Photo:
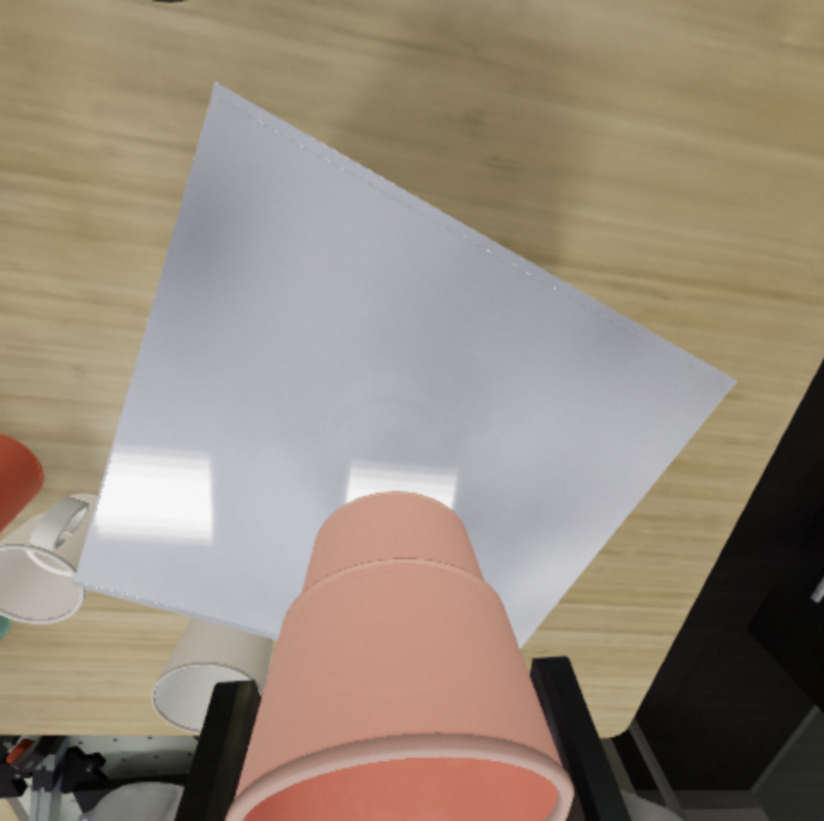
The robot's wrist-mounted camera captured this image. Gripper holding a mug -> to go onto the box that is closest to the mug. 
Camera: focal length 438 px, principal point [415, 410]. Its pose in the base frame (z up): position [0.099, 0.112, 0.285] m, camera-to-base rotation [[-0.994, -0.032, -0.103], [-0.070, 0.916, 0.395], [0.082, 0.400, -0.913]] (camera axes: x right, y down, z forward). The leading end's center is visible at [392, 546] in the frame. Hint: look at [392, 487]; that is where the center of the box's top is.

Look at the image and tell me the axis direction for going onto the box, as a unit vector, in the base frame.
[0.00, 0.00, -1.00]

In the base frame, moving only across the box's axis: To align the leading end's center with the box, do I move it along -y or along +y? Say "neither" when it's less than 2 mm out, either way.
-y

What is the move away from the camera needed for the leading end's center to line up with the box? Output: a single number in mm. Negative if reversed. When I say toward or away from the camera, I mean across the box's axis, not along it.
-10.9

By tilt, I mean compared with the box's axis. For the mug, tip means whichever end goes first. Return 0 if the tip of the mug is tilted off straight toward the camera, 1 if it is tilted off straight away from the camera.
0

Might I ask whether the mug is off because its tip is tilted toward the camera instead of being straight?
Yes

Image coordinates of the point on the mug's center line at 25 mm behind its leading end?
[395, 620]

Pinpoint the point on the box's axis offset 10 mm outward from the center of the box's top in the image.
[393, 505]

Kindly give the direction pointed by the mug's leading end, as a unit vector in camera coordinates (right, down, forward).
[-0.08, -0.51, 0.86]

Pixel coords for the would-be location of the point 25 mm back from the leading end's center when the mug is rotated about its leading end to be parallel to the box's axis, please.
[395, 613]

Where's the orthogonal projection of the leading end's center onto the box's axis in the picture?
[394, 517]

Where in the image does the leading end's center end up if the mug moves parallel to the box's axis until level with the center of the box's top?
[390, 514]
